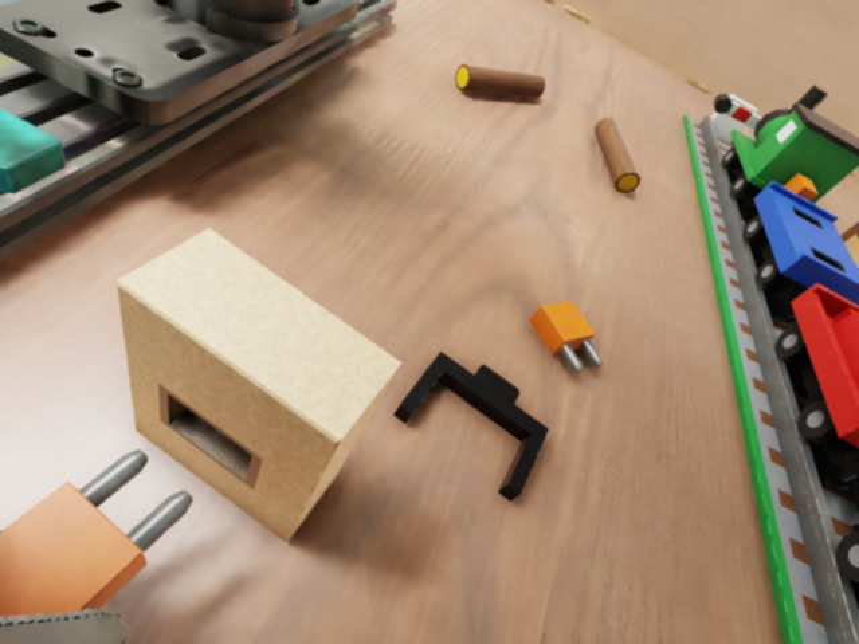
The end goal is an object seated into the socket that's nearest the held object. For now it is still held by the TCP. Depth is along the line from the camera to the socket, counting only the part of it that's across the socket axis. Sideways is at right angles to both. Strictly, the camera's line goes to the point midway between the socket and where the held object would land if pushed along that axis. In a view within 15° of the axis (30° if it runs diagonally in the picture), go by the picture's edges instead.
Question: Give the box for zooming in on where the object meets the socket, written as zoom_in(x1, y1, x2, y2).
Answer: zoom_in(0, 210, 400, 610)
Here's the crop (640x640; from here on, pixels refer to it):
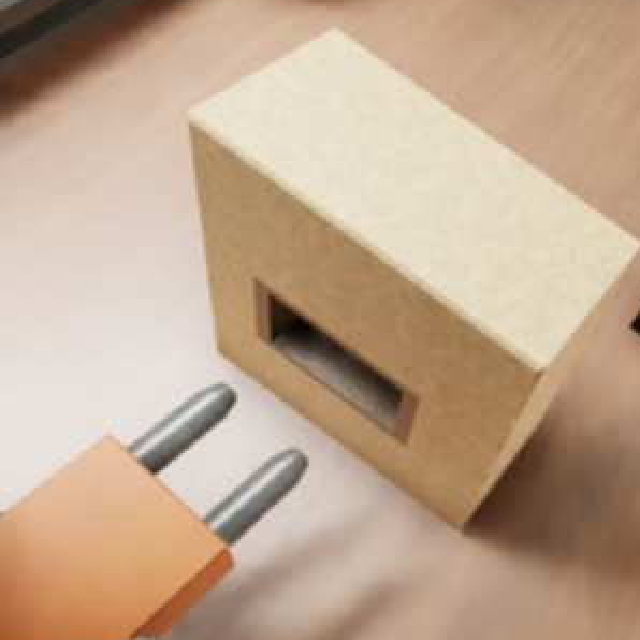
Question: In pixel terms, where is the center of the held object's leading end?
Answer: (265, 422)
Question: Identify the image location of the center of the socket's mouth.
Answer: (333, 365)
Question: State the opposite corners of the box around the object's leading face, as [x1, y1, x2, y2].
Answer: [219, 379, 312, 465]
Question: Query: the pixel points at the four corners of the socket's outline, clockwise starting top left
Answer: (268, 292), (403, 391), (392, 432), (270, 341)
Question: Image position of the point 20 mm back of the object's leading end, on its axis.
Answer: (130, 537)
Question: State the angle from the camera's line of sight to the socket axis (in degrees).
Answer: 70
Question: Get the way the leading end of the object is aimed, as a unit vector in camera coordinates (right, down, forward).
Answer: [0.53, -0.55, 0.65]
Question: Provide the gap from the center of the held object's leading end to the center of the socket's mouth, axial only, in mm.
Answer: 14
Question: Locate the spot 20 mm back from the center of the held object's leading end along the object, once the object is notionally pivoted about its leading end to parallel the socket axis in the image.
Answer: (138, 542)
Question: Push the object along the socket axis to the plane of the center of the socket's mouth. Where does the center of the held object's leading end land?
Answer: (338, 353)
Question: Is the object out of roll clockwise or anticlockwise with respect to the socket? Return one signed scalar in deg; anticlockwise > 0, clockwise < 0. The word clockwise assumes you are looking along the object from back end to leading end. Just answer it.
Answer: -1
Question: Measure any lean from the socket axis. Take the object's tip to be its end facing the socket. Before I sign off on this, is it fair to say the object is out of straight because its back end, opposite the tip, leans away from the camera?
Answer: Yes
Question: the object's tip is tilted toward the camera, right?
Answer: yes
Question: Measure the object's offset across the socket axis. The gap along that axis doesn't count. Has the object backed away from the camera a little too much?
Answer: No
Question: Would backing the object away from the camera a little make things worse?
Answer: No
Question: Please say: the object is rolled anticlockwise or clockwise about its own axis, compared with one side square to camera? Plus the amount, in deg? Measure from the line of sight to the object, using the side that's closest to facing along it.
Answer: 17° anticlockwise
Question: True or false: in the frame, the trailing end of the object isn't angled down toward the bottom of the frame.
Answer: True
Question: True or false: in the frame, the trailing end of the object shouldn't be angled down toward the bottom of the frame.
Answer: False
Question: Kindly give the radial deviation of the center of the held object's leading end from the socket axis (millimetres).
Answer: 6
